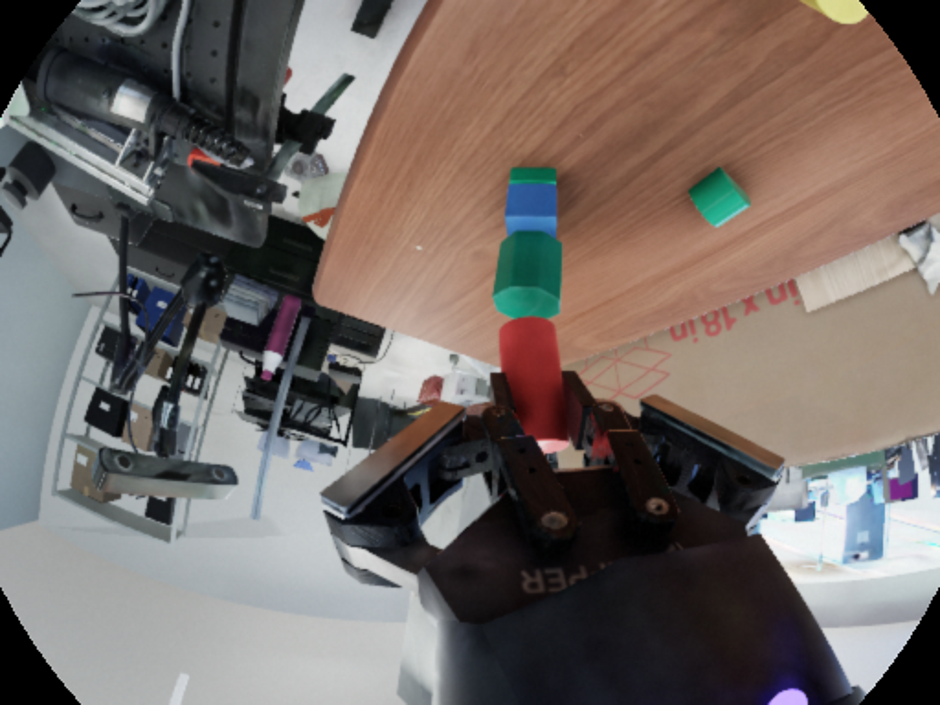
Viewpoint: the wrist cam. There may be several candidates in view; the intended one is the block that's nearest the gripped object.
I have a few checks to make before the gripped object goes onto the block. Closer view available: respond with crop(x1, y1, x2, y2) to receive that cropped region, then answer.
crop(440, 210, 750, 520)
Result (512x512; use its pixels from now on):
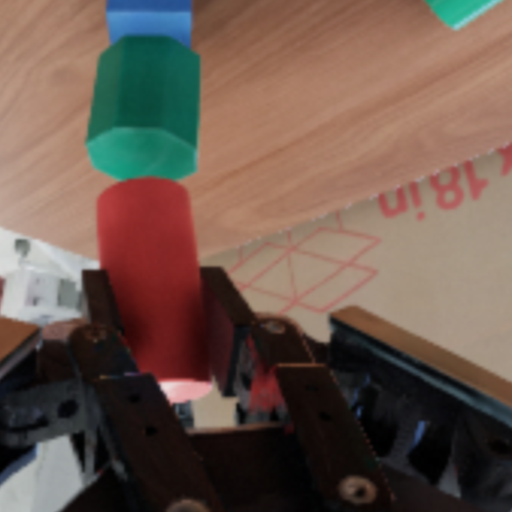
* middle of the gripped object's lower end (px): (143, 202)
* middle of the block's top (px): (142, 159)
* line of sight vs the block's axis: 60 deg
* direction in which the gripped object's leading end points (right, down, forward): [0.00, -0.88, 0.47]
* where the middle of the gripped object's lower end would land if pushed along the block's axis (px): (147, 148)
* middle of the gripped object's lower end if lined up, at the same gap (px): (137, 212)

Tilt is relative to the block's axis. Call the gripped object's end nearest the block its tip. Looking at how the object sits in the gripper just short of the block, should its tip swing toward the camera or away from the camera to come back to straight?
Its tip should swing 5° toward the camera.

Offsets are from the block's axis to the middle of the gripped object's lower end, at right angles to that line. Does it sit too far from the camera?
No.
